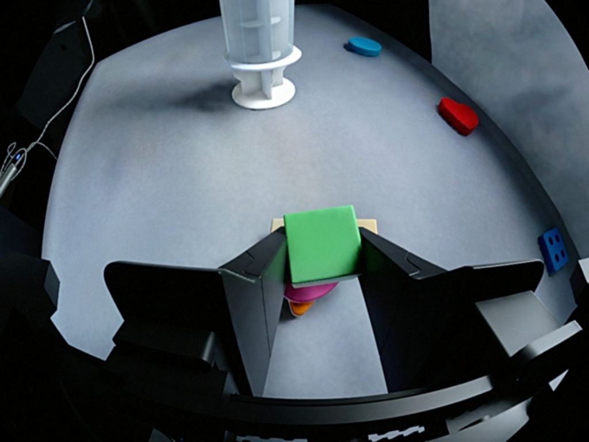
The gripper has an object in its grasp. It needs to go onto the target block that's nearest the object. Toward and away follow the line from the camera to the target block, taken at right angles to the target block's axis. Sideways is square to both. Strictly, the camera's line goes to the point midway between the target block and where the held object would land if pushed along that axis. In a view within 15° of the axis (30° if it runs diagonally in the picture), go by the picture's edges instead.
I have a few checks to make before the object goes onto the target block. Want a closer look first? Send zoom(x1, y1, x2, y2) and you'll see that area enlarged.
zoom(230, 140, 450, 360)
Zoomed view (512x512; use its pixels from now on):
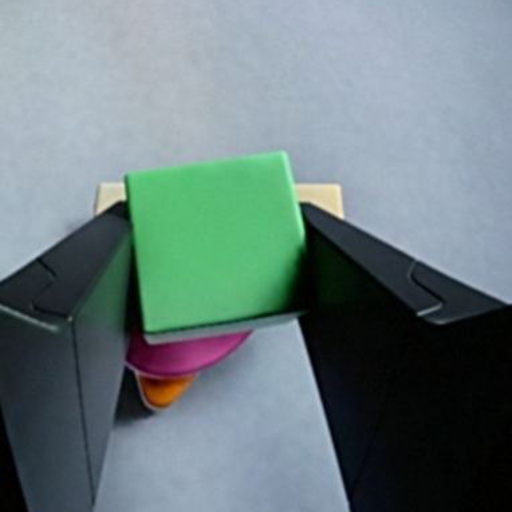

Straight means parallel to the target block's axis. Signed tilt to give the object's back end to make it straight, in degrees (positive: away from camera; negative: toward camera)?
+8°

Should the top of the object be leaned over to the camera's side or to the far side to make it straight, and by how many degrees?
To the far side, 8 degrees.

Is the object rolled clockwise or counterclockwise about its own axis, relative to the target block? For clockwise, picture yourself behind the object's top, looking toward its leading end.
Counterclockwise

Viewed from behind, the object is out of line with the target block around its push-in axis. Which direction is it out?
Counterclockwise

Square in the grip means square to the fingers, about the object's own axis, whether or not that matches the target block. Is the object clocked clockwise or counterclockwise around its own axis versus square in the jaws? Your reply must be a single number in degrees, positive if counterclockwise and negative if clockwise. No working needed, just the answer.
8

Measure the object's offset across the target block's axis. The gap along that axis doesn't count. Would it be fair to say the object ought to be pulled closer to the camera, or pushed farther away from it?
pushed

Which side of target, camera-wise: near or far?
Near.

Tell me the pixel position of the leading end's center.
(208, 269)

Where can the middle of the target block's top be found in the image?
(221, 227)

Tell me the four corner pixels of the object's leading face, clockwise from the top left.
(131, 214), (265, 196), (289, 323), (147, 345)

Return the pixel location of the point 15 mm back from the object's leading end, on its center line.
(214, 253)

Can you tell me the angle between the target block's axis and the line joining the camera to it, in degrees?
24

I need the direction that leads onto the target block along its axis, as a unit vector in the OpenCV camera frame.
[-0.02, 0.45, 0.89]

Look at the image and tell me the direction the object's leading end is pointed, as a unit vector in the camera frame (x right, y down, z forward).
[0.04, 0.33, 0.94]

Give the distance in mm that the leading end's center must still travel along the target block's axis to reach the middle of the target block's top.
3.7 mm

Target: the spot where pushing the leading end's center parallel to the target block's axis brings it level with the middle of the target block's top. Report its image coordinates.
(207, 274)
